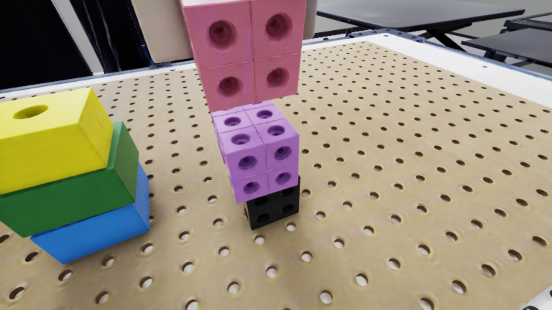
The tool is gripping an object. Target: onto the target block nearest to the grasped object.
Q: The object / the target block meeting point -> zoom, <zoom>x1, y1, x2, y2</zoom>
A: <zoom>160, 0, 390, 230</zoom>
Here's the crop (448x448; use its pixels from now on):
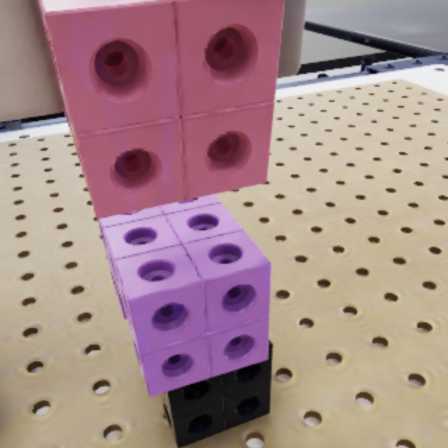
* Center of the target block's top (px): [172, 228]
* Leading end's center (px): [152, 135]
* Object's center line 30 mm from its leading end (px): [137, 8]
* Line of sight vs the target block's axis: 60 degrees
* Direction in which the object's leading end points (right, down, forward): [-0.02, 0.65, 0.76]
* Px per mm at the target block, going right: 3.2
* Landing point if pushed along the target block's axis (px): [165, 234]
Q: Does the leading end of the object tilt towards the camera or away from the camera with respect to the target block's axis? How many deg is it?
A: Away, 10 degrees
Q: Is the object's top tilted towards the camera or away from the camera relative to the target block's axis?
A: Towards
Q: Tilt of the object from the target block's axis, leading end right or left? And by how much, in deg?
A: Left, 1 degree
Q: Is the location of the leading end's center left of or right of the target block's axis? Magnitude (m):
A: Left, 0.002 m
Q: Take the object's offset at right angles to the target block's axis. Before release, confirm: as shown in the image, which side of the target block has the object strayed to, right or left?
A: Left
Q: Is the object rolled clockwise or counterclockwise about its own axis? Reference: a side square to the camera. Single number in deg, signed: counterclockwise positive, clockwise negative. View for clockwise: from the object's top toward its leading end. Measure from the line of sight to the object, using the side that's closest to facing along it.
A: 11
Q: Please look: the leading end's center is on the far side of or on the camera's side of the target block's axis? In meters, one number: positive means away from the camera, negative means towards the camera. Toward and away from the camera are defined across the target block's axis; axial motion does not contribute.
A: -0.003
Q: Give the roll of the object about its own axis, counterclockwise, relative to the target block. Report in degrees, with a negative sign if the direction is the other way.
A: -1
